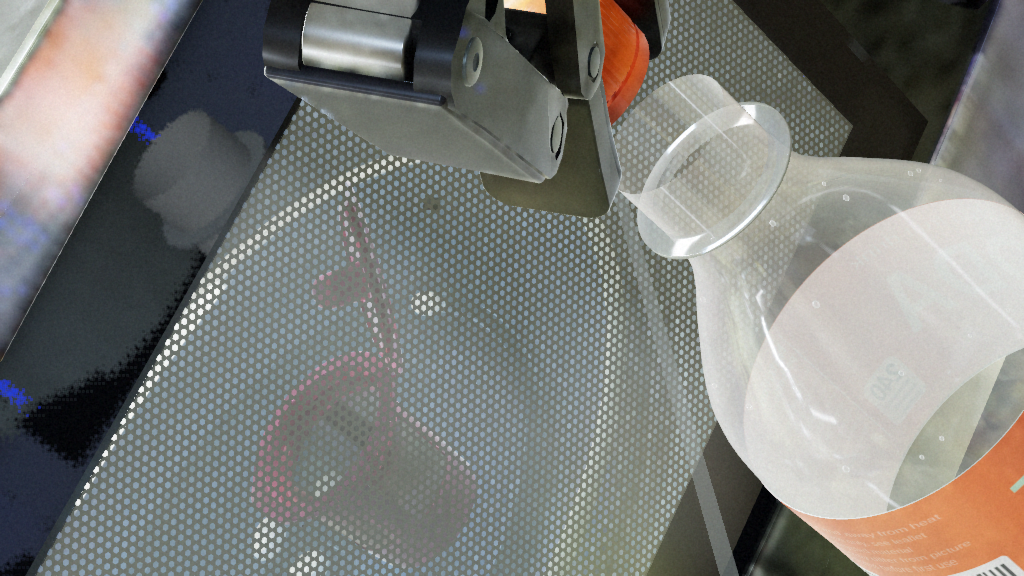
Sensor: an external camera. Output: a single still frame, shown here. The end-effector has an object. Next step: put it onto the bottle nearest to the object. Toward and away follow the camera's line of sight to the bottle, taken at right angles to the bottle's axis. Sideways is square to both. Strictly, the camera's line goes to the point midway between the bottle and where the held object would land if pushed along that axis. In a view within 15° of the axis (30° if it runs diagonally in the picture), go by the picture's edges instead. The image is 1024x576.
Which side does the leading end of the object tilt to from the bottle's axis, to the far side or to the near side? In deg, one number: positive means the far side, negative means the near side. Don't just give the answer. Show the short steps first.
Leading end at (575, 91)
10 mm back along its center line: (540, 53)
If it were straight, that would be at (537, 55)
The difference has a component of 1.1 px to the near side
At about 3.02 px/mm, that's 1.1 / 3.02 = 0.4 mm
Its back end leans asin(0.4 / 10) = 2° that way, so its leading end points to the far side
Final answer: 2

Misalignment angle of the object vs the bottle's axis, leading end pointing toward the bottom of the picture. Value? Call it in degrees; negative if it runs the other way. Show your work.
Leading end at (575, 91)
10 mm back along its center line: (540, 53)
If it were straight, that would be at (537, 55)
The difference has a component of 3.7 px toward the top of the picture
At about 6.12 px/mm, that's 3.7 / 6.12 = 0.6 mm
Its back end leans asin(0.6 / 10) = 3° that way, so its leading end points toward the bottom of the picture
Final answer: 3

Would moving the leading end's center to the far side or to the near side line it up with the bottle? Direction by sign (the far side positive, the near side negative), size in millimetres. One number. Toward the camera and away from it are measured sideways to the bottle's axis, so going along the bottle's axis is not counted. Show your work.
Leading end at (575, 91), bottle at (709, 176)
Gap along the axis ≈ 34.6 mm
Pushed straight on, it lands at (699, 207)
Its miss has a component of 13.8 px to the near side
Scale that way ≈ 3.28 px/mm
Offset = 13.8 / 3.28 = 4.2 mm
Final answer: 4.2

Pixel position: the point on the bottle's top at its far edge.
(671, 140)

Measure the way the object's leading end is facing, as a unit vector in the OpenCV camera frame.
[0.59, 0.57, 0.58]
